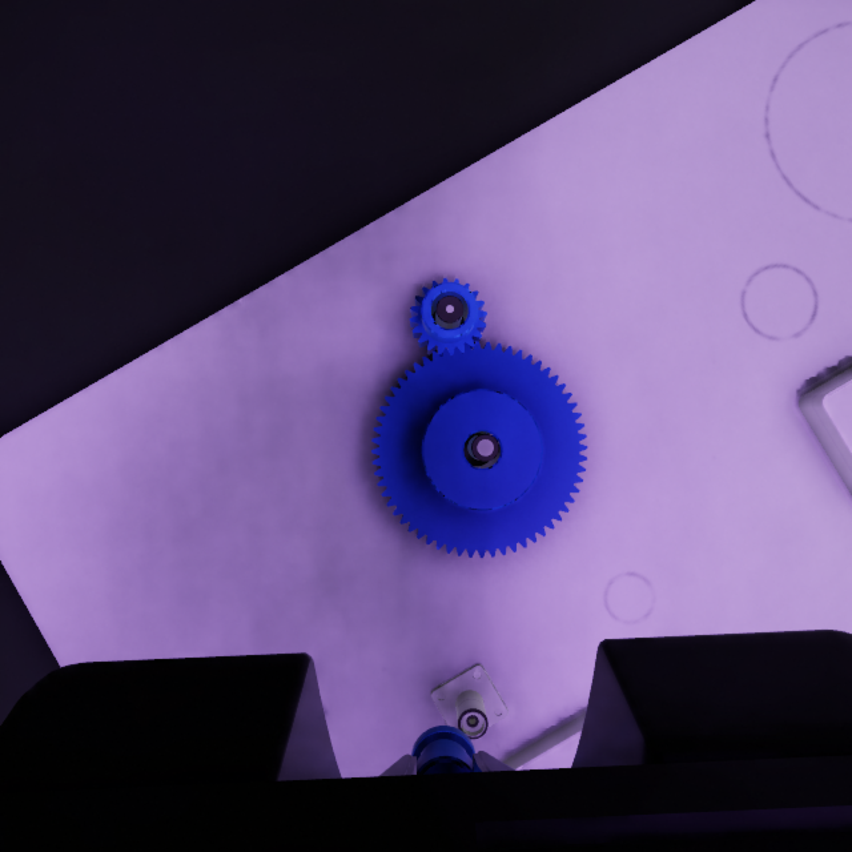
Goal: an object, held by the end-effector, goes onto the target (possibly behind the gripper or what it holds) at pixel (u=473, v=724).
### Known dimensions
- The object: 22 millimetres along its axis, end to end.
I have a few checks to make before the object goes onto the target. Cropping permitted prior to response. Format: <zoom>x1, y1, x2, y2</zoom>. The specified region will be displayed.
<zoom>350, 620, 530, 800</zoom>
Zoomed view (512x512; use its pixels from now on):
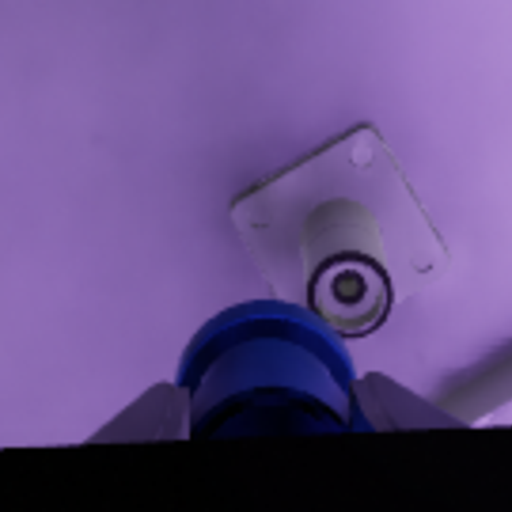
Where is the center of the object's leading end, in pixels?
(265, 389)
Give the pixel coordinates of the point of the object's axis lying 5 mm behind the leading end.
(267, 418)
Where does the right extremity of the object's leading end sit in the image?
(357, 379)
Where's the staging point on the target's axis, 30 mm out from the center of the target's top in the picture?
(374, 445)
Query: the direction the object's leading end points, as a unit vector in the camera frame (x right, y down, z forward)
[0.00, 0.03, 1.00]
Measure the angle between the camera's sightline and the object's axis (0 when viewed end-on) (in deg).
24°
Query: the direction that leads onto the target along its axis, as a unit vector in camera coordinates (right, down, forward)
[0.00, 0.03, 1.00]
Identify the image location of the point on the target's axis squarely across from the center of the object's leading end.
(377, 465)
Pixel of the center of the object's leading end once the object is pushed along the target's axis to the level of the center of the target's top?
(257, 234)
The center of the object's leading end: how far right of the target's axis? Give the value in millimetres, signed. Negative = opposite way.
-8.2
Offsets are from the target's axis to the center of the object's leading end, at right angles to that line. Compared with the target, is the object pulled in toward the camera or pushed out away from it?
Pulled in
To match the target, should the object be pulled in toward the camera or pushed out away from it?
Pushed out
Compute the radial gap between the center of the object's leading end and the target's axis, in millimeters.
10.8 mm
